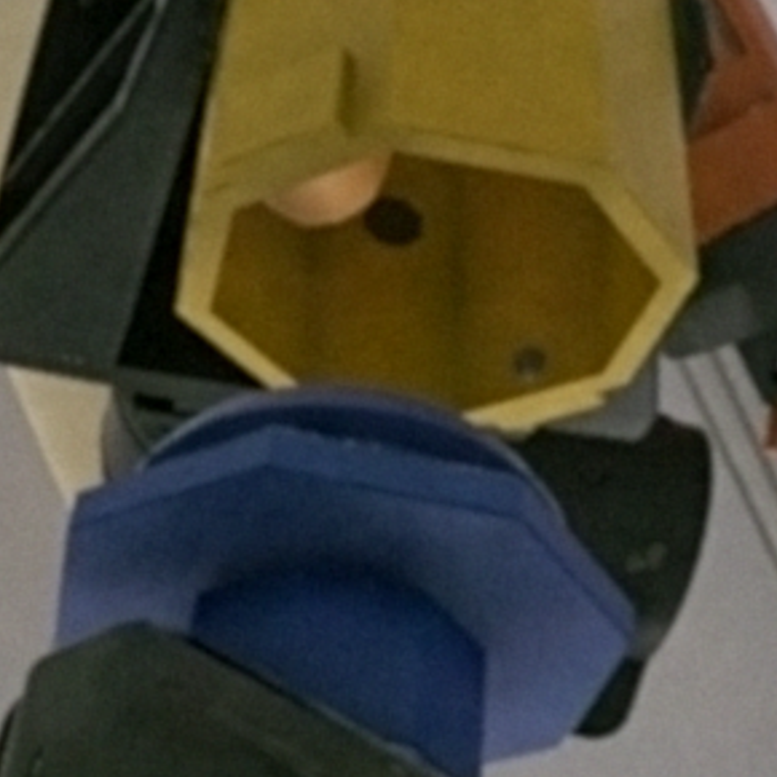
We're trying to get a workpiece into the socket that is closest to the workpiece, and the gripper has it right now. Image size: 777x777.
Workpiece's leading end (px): (348, 511)
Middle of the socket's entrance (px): (431, 298)
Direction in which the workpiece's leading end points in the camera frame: [0.04, -0.63, 0.78]
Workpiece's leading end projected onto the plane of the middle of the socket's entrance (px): (359, 326)
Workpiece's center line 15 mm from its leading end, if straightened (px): (339, 668)

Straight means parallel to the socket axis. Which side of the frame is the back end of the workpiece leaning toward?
Left

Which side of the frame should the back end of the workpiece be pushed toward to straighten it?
Right

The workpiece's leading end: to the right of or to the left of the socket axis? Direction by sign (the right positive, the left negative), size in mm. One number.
-6.7

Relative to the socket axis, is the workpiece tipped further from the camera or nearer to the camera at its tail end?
Nearer

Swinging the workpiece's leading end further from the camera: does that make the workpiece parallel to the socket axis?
No

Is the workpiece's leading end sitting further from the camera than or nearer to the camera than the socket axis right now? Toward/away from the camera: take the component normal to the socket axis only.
Further
